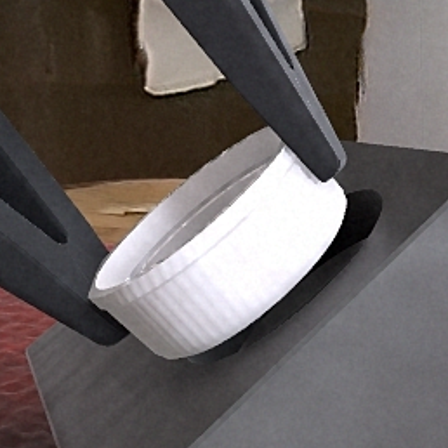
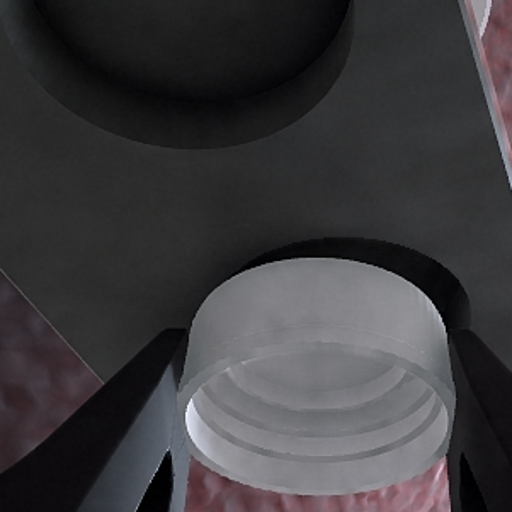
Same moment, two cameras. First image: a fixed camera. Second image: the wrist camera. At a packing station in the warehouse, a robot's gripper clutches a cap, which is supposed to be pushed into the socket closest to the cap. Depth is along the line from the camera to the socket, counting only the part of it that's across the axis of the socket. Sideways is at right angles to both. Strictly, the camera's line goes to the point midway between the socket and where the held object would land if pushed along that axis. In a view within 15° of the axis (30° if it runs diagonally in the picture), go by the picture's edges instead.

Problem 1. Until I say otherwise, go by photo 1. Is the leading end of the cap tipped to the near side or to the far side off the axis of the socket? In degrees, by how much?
0°
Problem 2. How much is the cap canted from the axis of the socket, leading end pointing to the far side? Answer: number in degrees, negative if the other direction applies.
0
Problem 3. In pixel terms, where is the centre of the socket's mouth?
(284, 271)
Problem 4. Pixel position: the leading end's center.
(258, 276)
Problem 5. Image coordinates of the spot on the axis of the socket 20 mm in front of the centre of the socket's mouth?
(184, 165)
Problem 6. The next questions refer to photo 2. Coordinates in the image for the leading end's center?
(318, 332)
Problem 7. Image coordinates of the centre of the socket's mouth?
(342, 323)
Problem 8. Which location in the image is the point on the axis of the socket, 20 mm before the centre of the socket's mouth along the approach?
(344, 465)
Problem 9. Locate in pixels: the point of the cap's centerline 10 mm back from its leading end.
(317, 399)
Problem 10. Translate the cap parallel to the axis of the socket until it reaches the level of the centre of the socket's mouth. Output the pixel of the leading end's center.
(318, 321)
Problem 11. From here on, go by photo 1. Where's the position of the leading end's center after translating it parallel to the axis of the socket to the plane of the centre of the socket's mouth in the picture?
(266, 284)
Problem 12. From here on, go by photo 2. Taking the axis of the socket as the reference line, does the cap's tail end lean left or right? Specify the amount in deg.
0°
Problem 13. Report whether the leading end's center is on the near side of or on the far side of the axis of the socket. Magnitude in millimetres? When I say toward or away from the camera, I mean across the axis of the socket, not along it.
0.3 mm to the near side
